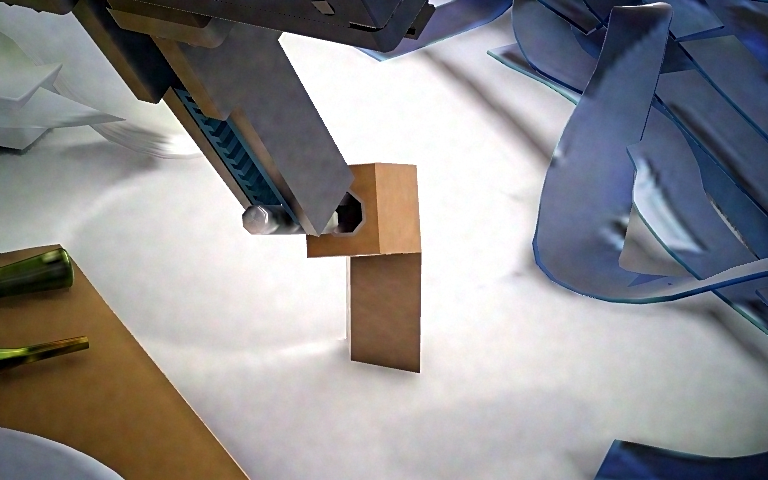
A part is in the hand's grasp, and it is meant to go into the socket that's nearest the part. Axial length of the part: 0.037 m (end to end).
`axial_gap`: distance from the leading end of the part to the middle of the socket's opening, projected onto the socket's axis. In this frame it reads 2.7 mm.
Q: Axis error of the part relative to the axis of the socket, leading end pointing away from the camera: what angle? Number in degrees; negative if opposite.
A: -1

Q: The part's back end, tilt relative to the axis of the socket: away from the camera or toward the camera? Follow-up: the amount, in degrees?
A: Away, 1°

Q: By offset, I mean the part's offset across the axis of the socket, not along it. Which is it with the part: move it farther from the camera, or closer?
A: Move it closer to the camera, 3 mm.

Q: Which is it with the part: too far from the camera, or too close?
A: Too far from the camera, 3 mm.

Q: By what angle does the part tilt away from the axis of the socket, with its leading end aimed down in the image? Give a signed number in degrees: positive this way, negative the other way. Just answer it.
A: 0

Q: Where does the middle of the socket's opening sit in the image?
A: [342, 212]

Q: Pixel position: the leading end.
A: [326, 219]

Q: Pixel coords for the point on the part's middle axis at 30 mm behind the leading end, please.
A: [269, 219]

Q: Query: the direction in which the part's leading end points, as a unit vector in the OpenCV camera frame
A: [0.40, -0.01, 0.91]

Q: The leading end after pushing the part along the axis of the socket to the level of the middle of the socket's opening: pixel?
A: [331, 219]
